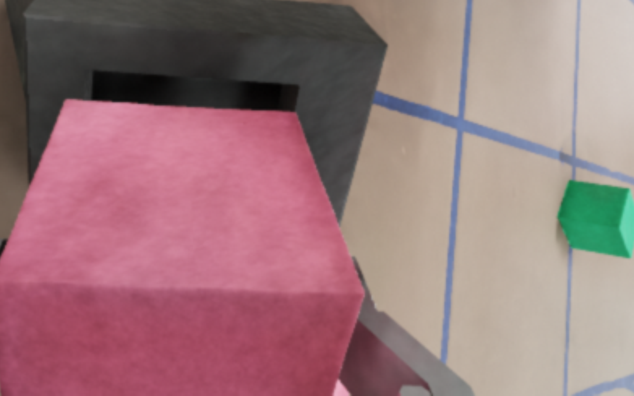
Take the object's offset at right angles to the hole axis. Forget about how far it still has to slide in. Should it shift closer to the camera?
No

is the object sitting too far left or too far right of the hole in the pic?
too far left
